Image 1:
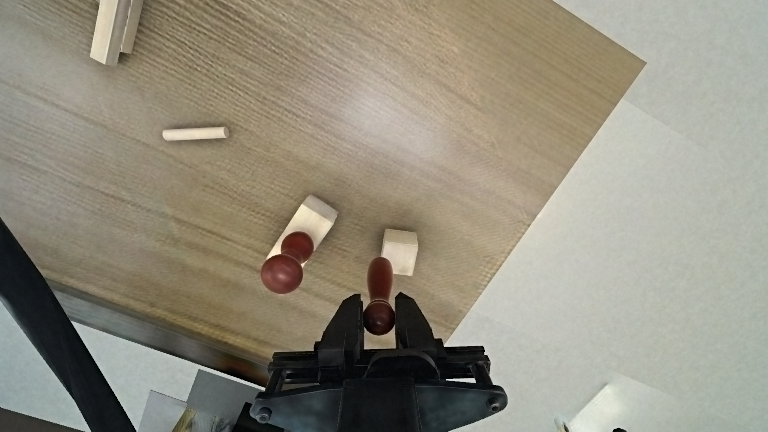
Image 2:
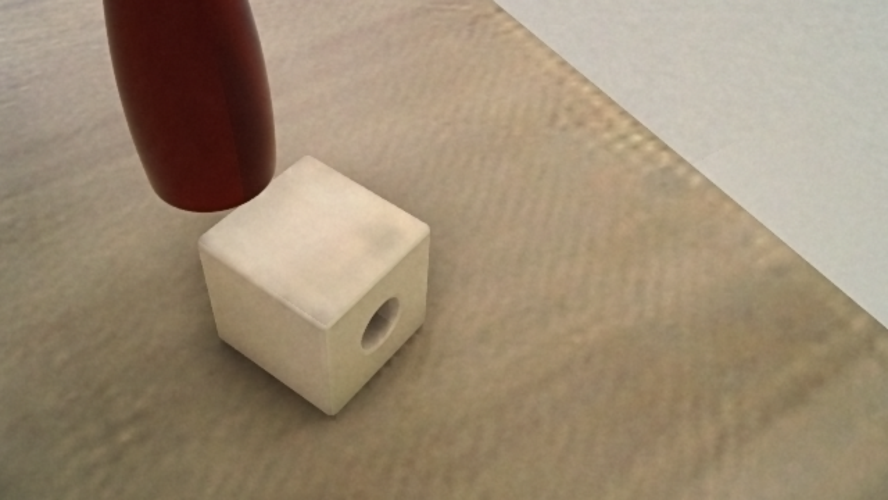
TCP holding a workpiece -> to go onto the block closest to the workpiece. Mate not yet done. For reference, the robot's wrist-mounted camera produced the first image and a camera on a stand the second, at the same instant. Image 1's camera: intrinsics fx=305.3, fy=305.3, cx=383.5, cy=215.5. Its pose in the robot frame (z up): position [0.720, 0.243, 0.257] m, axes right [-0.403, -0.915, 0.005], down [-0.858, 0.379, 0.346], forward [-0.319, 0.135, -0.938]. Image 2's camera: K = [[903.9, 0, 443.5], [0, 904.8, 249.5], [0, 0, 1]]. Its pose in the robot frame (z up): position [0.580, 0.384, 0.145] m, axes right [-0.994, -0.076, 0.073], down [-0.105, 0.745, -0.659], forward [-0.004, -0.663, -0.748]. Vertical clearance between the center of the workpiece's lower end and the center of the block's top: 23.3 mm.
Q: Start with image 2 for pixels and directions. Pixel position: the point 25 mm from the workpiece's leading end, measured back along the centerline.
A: (180, 20)

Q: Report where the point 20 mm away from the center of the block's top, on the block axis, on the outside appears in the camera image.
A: (311, 143)

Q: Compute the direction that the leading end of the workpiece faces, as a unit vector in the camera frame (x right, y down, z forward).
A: [-0.02, 0.68, 0.73]

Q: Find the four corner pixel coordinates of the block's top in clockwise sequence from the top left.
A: (192, 237), (307, 149), (433, 224), (325, 326)

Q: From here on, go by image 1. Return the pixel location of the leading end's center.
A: (380, 267)

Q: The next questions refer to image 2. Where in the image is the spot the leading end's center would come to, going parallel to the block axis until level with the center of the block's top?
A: (231, 275)

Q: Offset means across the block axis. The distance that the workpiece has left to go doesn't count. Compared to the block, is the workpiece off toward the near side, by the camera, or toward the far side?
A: Toward the near side, 8.1 mm.

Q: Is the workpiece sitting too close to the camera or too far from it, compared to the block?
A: Too close

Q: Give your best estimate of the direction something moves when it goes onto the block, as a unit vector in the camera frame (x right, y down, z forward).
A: [-0.07, 0.66, 0.75]

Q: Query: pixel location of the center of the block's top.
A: (315, 230)

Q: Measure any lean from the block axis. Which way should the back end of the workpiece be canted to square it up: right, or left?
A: It should be canted right.

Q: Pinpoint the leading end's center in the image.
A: (214, 171)

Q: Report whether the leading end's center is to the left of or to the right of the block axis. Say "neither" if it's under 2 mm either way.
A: left

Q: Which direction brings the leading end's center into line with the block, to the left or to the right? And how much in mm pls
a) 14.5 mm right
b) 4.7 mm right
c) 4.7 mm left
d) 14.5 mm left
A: a

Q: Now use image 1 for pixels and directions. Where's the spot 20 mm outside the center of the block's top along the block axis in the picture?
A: (400, 271)

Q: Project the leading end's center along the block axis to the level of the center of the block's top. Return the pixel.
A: (380, 253)

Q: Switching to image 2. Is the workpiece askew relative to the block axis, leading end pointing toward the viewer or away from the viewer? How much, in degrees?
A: toward, 1.9°

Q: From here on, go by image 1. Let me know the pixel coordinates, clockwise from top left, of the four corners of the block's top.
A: (384, 241), (418, 246), (412, 276), (379, 272)

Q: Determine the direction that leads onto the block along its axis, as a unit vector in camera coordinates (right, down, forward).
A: [-0.01, -0.35, 0.94]

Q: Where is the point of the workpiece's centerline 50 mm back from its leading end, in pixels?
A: (379, 304)

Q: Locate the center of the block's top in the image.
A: (398, 259)
